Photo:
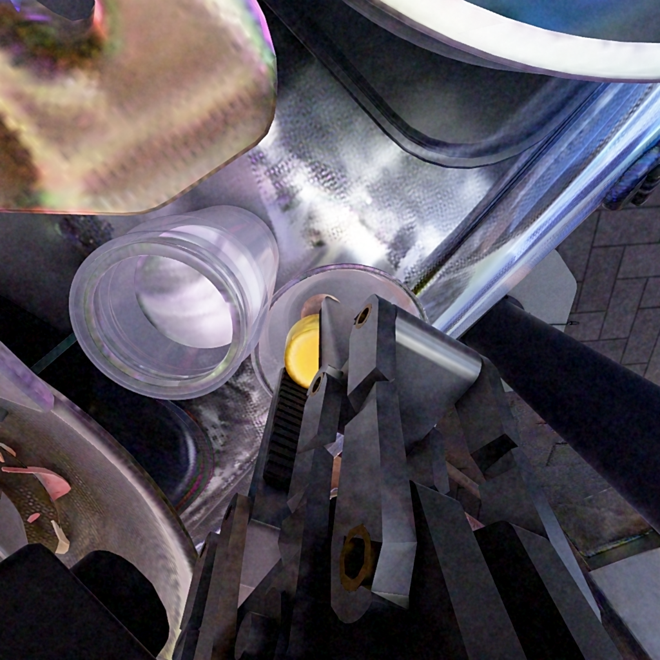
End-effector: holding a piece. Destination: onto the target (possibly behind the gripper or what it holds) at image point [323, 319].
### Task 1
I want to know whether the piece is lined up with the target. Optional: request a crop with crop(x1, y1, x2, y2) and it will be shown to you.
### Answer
crop(280, 280, 410, 410)
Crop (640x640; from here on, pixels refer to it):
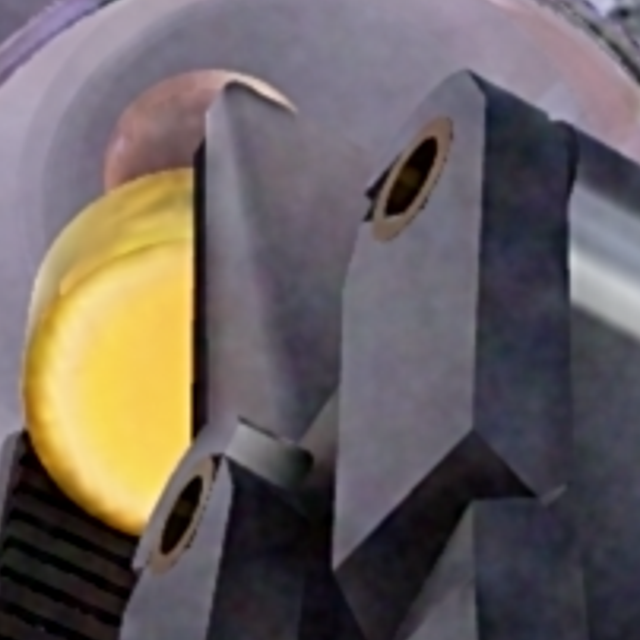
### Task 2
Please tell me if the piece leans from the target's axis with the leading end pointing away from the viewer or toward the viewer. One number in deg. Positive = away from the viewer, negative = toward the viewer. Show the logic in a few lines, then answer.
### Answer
If it were straight, the piece would be seen about 25° from end-on
It's seen about 29° from end-on
Its back end leans 29 - 25 = 4° away from the viewer, so its leading end points toward the viewer
Answer: -4
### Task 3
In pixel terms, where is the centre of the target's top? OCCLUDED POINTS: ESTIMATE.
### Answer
(213, 197)
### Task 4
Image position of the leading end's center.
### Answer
(196, 320)
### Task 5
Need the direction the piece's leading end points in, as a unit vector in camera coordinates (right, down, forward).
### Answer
[-0.08, -0.44, 0.90]
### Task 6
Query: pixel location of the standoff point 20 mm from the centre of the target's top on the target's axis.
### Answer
(221, 268)
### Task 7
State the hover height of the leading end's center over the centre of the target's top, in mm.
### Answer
31.7 mm
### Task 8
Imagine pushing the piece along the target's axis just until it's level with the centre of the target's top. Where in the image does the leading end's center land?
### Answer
(188, 200)
